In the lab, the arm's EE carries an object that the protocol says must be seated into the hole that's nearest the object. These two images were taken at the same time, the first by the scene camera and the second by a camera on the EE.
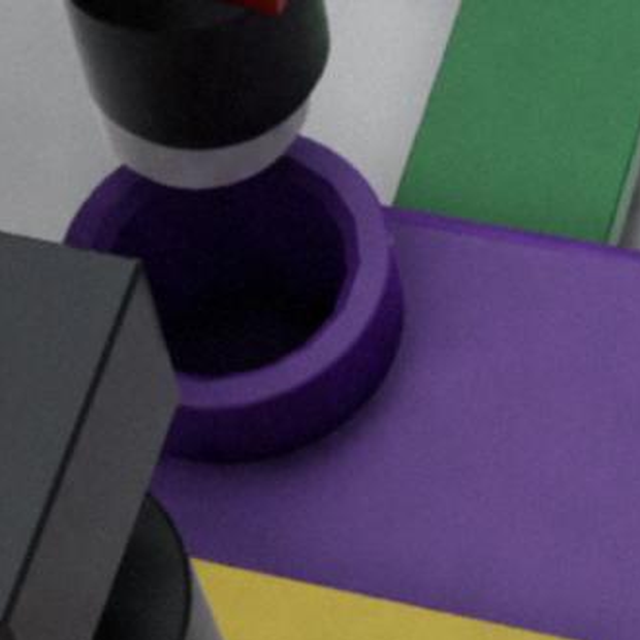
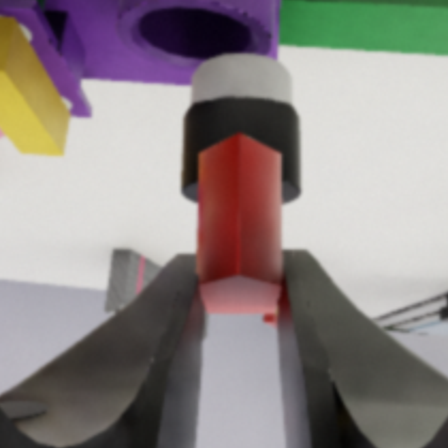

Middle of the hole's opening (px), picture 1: (222, 262)
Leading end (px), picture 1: (207, 115)
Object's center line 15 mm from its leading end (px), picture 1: (183, 13)
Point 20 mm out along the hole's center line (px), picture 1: (184, 145)
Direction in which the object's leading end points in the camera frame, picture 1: [0.07, 0.54, 0.84]
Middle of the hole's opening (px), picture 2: (194, 40)
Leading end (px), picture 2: (242, 72)
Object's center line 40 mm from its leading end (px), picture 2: (240, 263)
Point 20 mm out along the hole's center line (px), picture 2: (184, 125)
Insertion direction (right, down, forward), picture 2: [0.08, -0.94, 0.33]
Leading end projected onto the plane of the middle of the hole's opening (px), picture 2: (245, 35)
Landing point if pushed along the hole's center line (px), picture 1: (223, 166)

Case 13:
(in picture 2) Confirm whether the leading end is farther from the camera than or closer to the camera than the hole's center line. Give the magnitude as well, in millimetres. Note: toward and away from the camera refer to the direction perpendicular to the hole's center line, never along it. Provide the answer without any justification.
Closer, 4.6 mm

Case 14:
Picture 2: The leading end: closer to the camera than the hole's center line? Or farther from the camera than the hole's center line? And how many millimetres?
Closer, 4.6 mm

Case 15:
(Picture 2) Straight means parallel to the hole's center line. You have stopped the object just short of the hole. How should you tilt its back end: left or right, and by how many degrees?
Left, 4°

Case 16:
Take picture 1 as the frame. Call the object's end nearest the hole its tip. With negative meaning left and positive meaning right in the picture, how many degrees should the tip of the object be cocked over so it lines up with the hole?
3°

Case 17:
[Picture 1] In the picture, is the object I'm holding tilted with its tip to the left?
Yes
